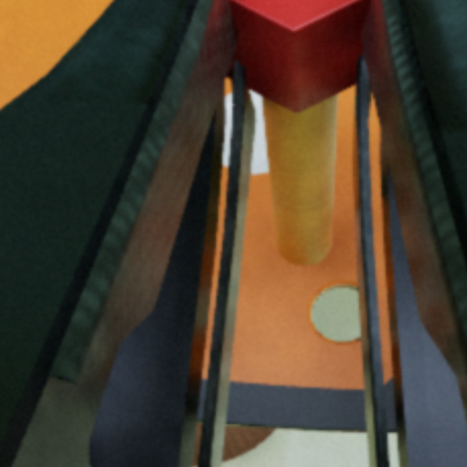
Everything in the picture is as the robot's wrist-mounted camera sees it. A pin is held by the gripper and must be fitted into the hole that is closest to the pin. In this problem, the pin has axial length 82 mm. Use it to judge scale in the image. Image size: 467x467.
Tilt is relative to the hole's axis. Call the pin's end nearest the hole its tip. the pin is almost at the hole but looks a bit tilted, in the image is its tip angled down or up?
its tip is angled down.
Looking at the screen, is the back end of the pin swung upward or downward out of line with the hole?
upward
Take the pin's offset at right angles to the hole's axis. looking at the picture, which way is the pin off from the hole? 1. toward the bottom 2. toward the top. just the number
2
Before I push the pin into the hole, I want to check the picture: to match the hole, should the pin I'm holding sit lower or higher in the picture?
lower
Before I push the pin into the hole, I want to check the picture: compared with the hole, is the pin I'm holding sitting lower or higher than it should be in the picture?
higher
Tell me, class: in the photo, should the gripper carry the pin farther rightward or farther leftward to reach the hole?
It should carry it farther rightward.
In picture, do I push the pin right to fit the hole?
Yes
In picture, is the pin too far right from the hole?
No
